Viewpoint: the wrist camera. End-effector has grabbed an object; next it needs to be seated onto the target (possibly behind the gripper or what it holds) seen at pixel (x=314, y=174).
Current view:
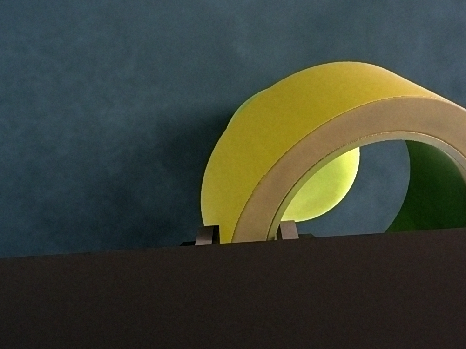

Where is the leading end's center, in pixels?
(326, 185)

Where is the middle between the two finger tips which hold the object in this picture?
(248, 258)

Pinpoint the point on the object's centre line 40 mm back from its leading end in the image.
(368, 231)

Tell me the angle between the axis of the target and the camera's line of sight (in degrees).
28°

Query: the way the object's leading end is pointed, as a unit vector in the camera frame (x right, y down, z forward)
[-0.28, -0.35, 0.89]

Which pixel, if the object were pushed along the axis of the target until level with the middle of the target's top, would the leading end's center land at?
(317, 177)

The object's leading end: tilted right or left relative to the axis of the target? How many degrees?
Right, 1°

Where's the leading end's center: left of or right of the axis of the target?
Right

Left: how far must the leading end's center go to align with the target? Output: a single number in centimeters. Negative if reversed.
0.1

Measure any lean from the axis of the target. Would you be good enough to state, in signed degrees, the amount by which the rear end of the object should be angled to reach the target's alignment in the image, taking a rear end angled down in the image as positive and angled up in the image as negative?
-4°

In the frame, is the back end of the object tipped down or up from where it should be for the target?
down

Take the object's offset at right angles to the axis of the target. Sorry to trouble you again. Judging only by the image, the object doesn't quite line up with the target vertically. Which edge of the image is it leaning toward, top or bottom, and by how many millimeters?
Bottom, 1 mm

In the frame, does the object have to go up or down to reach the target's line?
It has to go up in the frame.
